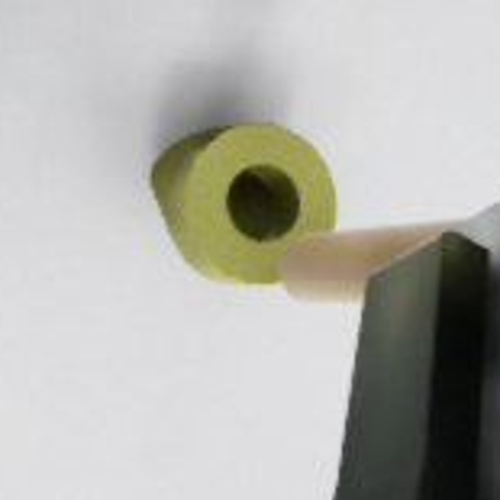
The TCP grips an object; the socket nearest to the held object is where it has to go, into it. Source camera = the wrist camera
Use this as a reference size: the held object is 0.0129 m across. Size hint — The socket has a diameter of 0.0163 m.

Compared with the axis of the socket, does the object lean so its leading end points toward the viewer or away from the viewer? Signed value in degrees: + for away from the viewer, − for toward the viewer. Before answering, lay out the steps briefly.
If it were straight, the object would be seen about 22° from end-on
It's seen about 27° from end-on
Its back end leans 27 - 22 = 5° away from the viewer, so its leading end points toward the viewer
So: -5
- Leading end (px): (310, 268)
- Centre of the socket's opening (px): (263, 202)
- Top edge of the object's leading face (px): (303, 234)
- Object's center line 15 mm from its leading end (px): (349, 266)
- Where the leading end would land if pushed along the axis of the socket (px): (275, 271)
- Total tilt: 5 deg
